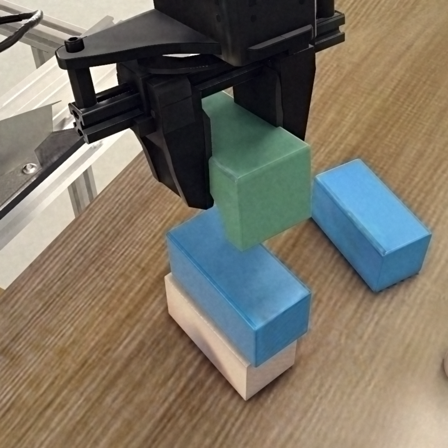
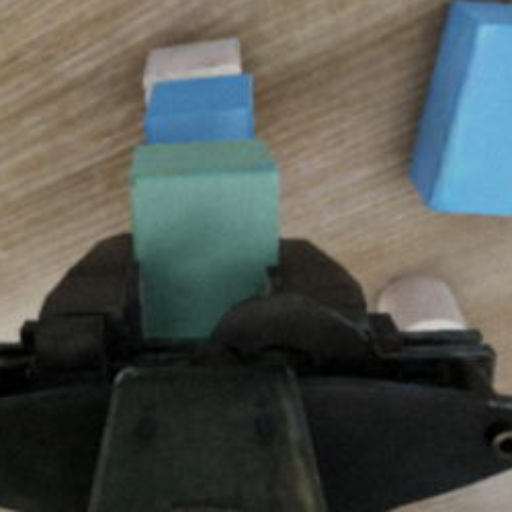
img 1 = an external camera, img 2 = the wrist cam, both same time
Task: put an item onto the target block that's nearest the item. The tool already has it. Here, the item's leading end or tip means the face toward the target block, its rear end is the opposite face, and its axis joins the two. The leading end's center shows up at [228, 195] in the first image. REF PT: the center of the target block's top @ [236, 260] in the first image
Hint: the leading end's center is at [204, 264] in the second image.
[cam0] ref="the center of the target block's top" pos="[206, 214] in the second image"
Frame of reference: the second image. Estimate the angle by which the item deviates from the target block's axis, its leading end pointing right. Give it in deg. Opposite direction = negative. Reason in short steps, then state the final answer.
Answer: Leading end at [204, 264]
20 mm back along its center line: [204, 296]
If it were straight, that would be at [202, 311]
The difference has a component of 1.3 px right
At about 4.46 px/mm, that's 1.3 / 4.46 = 0.3 mm
Its rear end leans asin(0.3 / 20) = 1° that way, so its leading end points left
Answer: -1
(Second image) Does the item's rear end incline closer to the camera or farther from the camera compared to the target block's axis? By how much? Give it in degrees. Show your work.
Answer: Leading end at [204, 264]
20 mm back along its center line: [204, 296]
If it were straight, that would be at [202, 311]
The difference has a component of 13.8 px closer to the camera
At about 3.65 px/mm, that's 13.8 / 3.65 = 3.8 mm
Its rear end leans asin(3.8 / 20) = 11° that way, so its leading end points farther from the camera
Answer: Closer, 11 degrees
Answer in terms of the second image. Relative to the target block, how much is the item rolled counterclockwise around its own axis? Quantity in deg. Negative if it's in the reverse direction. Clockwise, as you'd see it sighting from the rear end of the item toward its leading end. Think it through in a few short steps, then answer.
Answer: Across its leading end, its midline runs from [143, 266] to [264, 262]
Matched to the target block, that would run from [143, 268] to [264, 259]
So it's rolled about 3° clockwise
Answer: -3
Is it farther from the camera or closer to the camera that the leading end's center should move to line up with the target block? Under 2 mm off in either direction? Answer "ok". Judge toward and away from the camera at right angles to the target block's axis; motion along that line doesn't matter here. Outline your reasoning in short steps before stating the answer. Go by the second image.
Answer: The second image: leading end at [204, 264], target block at [206, 214]
The first image: leading end at [228, 195], target block at [236, 260]
Let g be the gap along the axis, d the offset away from the second image's camera, and s the offset to the right in the second image
s ≈ -0.2 mm
In the second image it looks 12.2 mm out along the axis: 0.47 g + 0.88 d = 12.2
In the first image it looks 24.4 mm out along the axis: 0.63 g - 0.67 d + 0.4 s = 24.4
Solving: g = 34.2 mm, d = -4.4 mm
Answer: Farther
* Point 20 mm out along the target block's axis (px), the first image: [235, 228]
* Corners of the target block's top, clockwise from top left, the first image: [163, 231], [220, 200], [314, 291], [254, 330]
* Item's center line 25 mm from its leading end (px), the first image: [222, 138]
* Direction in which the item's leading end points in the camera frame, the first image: [0.10, 0.78, 0.62]
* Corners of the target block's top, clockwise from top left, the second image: [142, 116], [253, 107], [262, 300], [166, 305]
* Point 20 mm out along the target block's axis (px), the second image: [205, 250]
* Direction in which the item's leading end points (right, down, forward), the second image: [0.04, -0.38, 0.92]
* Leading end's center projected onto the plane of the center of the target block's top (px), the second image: [206, 200]
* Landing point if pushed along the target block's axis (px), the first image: [230, 253]
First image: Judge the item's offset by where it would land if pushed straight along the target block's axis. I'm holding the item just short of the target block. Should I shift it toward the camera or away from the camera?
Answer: I should shift it toward the camera.
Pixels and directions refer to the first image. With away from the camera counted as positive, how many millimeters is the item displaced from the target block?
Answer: 3.8 mm
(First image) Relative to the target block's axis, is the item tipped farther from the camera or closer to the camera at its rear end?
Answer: Farther
